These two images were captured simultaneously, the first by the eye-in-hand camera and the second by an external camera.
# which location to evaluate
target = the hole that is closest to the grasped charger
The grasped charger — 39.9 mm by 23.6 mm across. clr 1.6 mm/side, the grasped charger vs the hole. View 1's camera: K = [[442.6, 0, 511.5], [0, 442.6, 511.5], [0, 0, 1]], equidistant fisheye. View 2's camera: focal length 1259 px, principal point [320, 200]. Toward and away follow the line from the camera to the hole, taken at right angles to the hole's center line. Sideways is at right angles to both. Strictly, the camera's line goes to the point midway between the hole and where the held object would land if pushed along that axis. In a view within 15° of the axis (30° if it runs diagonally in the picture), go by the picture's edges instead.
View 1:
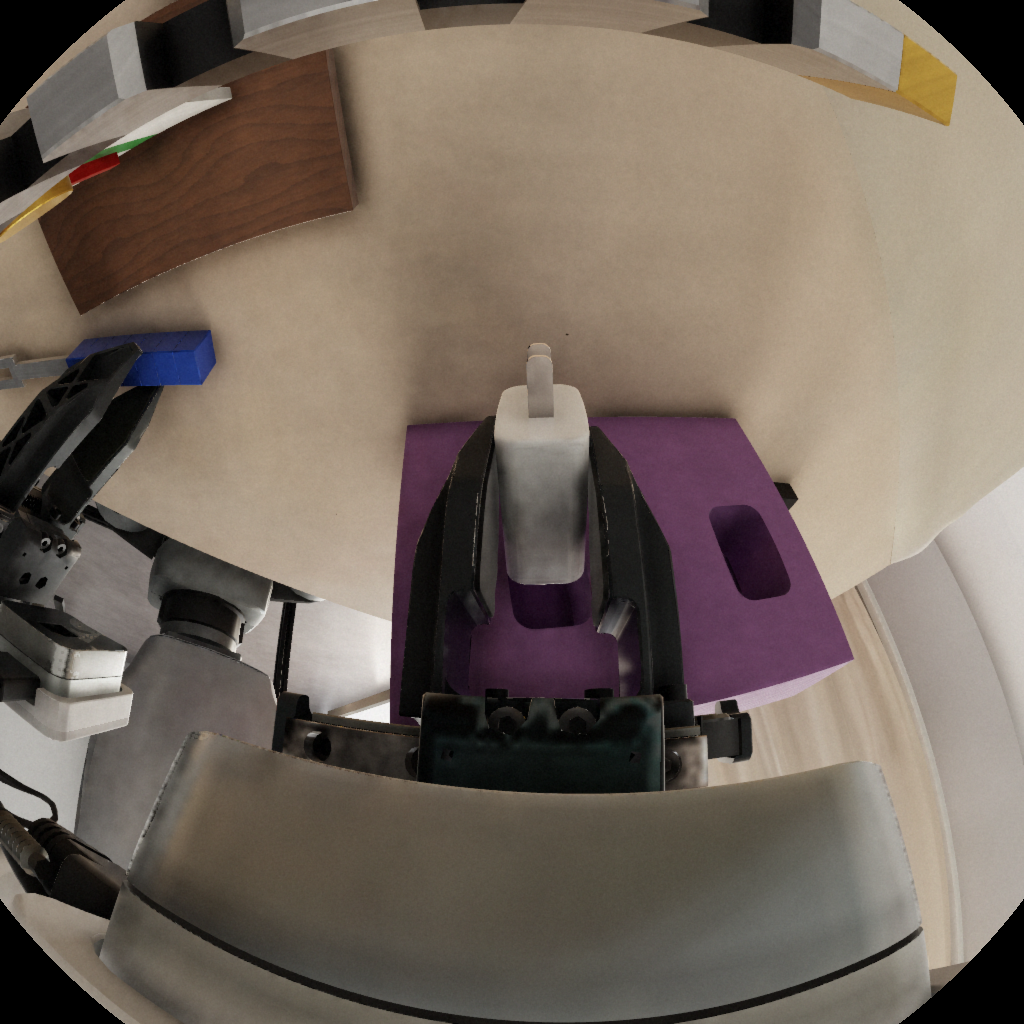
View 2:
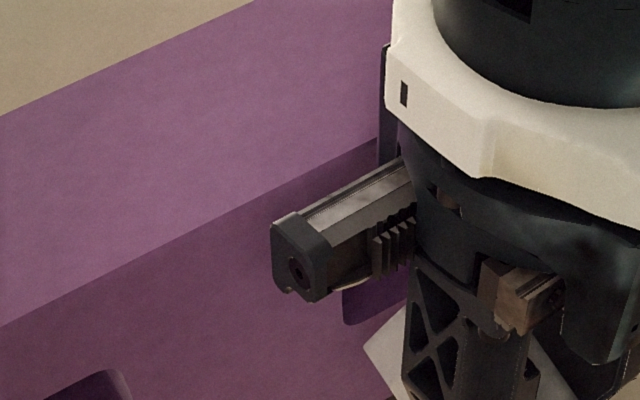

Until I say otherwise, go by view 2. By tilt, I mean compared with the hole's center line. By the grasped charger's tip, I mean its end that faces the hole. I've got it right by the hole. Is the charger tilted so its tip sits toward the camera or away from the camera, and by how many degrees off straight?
Tip toward the camera, 17°

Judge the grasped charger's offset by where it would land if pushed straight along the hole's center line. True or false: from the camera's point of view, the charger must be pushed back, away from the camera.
False

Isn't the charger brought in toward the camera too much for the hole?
No
